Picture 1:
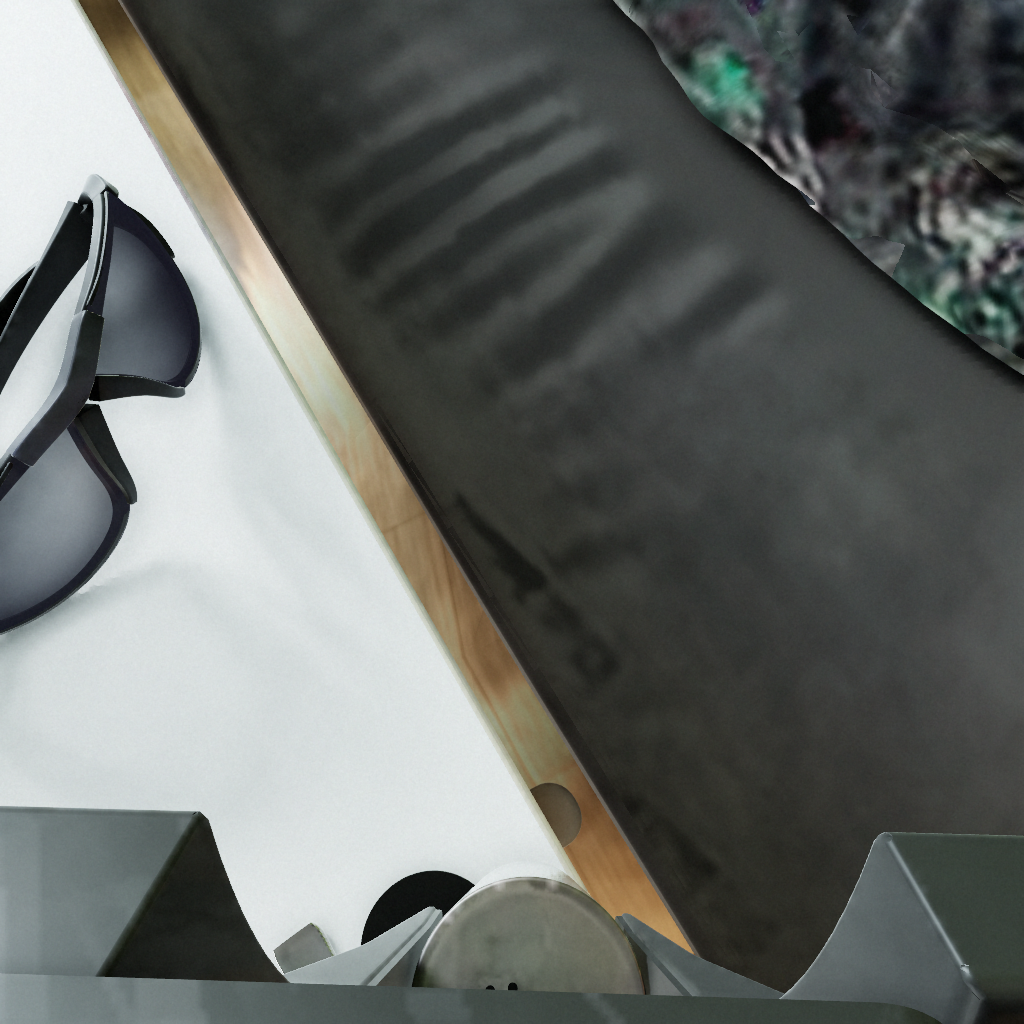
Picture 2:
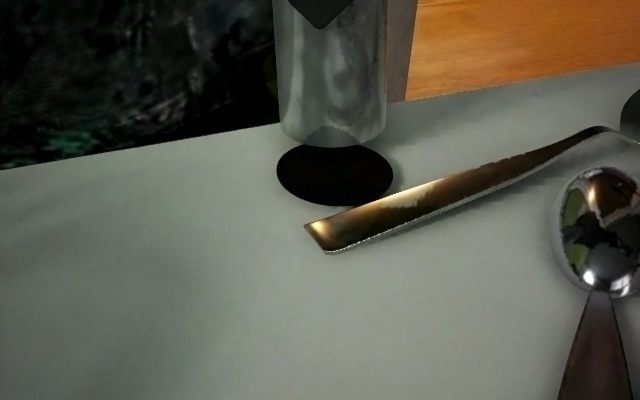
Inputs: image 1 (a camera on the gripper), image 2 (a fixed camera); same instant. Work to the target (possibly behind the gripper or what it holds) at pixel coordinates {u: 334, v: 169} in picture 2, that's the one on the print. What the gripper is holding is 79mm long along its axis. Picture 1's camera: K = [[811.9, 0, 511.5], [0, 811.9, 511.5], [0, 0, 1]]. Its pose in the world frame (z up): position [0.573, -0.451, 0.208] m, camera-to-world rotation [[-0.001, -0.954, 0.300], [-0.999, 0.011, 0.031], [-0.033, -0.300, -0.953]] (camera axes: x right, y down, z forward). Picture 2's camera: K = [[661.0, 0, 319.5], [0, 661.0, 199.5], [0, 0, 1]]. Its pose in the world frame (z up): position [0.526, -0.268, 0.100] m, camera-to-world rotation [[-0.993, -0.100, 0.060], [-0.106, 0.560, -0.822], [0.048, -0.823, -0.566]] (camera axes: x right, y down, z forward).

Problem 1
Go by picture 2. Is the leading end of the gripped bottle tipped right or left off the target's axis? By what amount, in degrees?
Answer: right, 4.2 degrees
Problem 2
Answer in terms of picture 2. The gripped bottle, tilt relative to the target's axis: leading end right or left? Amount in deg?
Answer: right, 4.2 degrees
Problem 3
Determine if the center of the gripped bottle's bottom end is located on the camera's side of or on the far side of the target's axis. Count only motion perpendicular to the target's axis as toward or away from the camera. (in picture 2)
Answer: far side
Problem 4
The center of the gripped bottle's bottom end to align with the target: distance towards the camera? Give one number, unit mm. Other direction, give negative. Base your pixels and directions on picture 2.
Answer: 22.0
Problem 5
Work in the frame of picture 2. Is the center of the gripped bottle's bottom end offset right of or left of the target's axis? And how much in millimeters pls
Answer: left, 1.6 mm
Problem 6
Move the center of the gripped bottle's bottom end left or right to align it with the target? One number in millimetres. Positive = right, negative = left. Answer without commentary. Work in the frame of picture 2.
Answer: 1.6
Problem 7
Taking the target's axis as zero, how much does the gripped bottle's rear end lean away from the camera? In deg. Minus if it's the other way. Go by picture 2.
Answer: 1.2
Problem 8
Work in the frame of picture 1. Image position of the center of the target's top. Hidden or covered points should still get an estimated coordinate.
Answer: [431, 948]
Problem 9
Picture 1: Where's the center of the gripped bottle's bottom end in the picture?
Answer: [527, 938]
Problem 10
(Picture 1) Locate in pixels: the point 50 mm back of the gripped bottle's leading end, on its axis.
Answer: [527, 973]
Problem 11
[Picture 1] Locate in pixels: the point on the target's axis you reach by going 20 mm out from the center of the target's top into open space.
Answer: [419, 969]
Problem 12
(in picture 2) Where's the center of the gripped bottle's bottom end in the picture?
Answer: [332, 122]
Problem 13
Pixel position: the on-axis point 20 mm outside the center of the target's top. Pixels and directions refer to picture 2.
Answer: [339, 104]
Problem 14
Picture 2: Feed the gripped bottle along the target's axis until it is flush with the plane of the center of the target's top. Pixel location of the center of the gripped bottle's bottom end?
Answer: [332, 131]
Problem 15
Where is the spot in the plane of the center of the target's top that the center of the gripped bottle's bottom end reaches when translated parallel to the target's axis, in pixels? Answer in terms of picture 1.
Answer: [527, 935]
